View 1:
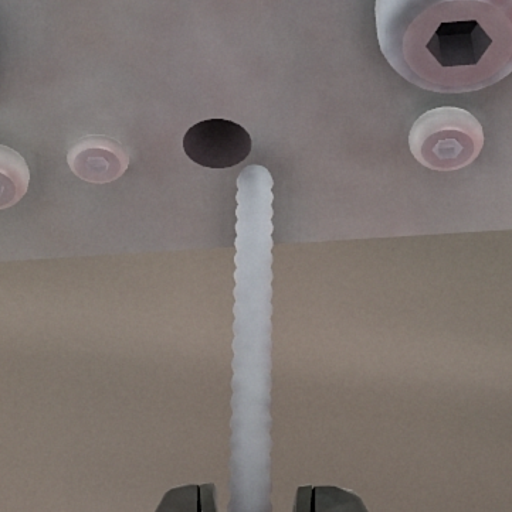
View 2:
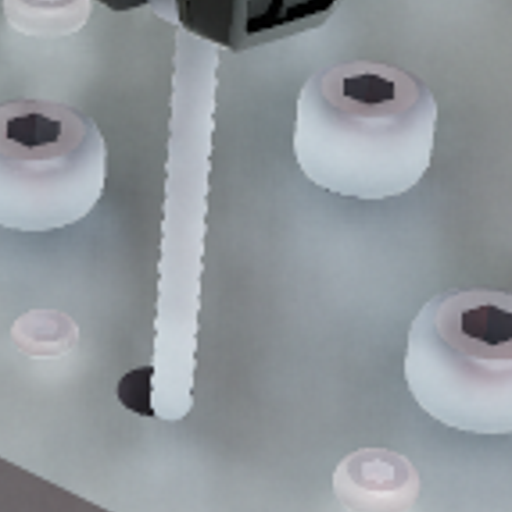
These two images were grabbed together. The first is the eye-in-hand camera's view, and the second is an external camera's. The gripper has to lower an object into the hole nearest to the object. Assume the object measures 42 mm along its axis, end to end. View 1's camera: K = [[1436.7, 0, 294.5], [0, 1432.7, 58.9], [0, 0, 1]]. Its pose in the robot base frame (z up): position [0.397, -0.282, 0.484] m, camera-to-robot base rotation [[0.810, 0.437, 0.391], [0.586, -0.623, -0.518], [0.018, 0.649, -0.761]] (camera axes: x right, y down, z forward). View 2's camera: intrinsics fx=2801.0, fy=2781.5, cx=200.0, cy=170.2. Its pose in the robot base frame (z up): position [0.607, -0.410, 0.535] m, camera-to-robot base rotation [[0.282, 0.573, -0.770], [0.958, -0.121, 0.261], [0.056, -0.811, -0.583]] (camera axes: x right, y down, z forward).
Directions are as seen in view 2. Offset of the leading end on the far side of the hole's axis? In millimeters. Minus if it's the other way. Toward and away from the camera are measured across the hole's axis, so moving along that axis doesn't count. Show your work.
View 2: leading end at x=170, y=409, hole at x=155, y=391
View 1: leading end at x=254, y=175, hole at x=217, y=143
Let g be the gap along the axis, d the offset away from view 2's camera, and s the offset to the right in view 2
s ≈ 1.3 mm
In view 2 it looks -1.3 mm out along the axis: 0.76 g + 0.65 d = -1.3
In view 1 it looks 2.7 mm out along the axis: 0.69 g - 0.56 d - 0.46 s = 2.7
Solving: g = 1.6 mm, d = -3.9 mm
So: -3.9
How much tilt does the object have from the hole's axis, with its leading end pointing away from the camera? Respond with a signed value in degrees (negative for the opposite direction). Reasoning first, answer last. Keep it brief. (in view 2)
Leading end at x=170, y=409
30 mm back along its center line: x=193, y=88
If it were straight, that would be at x=191, y=92
The difference has a component of 4.5 px further from the camera
At about 7.74 px/mm, that's 4.5 / 7.74 = 0.6 mm
Its tail end leans asin(0.6 / 30) = 1° that way, so its leading end points nearer to the camera
So: -1
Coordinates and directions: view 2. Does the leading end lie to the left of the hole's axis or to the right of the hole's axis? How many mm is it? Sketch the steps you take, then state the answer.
Leading end at x=170, y=409, hole at x=155, y=391
Gap along the axis ≈ 1.6 mm
Pushed straight in, it lands at x=169, y=424
Its miss has a component of 15.9 px to the right
Scale that way ≈ 12.68 px/mm
Offset = 15.9 / 12.68 = 1.3 mm
So: right, 1.3 mm
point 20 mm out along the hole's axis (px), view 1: x=211, y=319
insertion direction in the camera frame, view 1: [-0.02, -0.65, 0.76]
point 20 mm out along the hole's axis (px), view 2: x=167, y=189
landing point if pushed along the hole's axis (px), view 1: x=254, y=162
